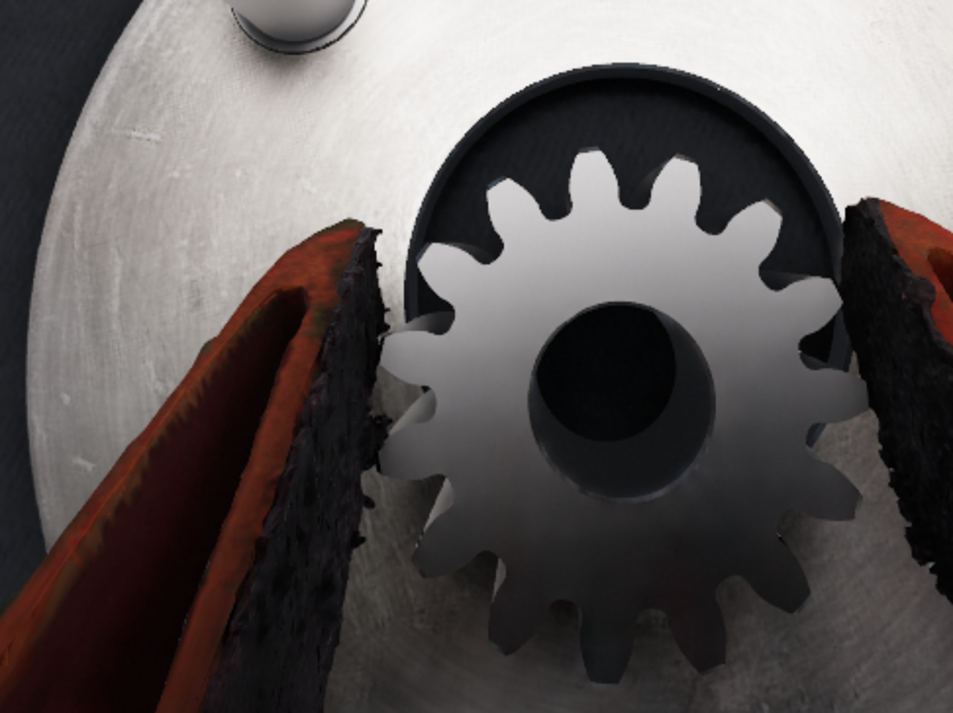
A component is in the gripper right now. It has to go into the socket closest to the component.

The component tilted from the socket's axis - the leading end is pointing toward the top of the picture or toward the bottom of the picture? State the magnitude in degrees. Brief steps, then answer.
Leading end at (605, 364)
20 mm back along its center line: (617, 390)
If it were straight, that would be at (613, 386)
The difference has a component of 4.3 px toward the bottom of the picture
At about 12.03 px/mm, that's 4.3 / 12.03 = 0.4 mm
Its tail end leans asin(0.4 / 20) = 1° that way, so its leading end points toward the top of the picture
So: up, 1°
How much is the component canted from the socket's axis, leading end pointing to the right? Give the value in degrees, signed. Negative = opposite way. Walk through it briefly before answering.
Leading end at (605, 364)
20 mm back along its center line: (617, 390)
If it were straight, that would be at (613, 386)
The difference has a component of 4.2 px to the right
At about 11.16 px/mm, that's 4.2 / 11.16 = 0.4 mm
Its tail end leans asin(0.4 / 20) = 1° that way, so its leading end points to the left
So: -1
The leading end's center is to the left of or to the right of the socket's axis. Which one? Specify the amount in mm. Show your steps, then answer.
Leading end at (605, 364), socket at (629, 285)
Gap along the axis ≈ 2.8 mm
Pushed straight in, it lands at (604, 362)
Its miss has a component of 26.0 px to the left
Scale that way ≈ 8.89 px/mm
Offset = 26.0 / 8.89 = 2.9 mm
So: left, 2.9 mm
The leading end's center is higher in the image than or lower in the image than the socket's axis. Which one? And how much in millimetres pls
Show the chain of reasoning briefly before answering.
Leading end at (605, 364), socket at (629, 285)
Gap along the axis ≈ 2.8 mm
Pushed straight in, it lands at (604, 362)
Its miss has a component of 77.2 px toward the bottom of the picture
Scale that way ≈ 9.42 px/mm
Offset = 77.2 / 9.42 = 8.2 mm
So: lower, 8.2 mm
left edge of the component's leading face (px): (409, 364)
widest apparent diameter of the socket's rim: 469 px
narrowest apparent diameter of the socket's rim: 443 px
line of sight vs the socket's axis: 3°
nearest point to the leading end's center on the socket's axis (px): (630, 285)
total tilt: 1°
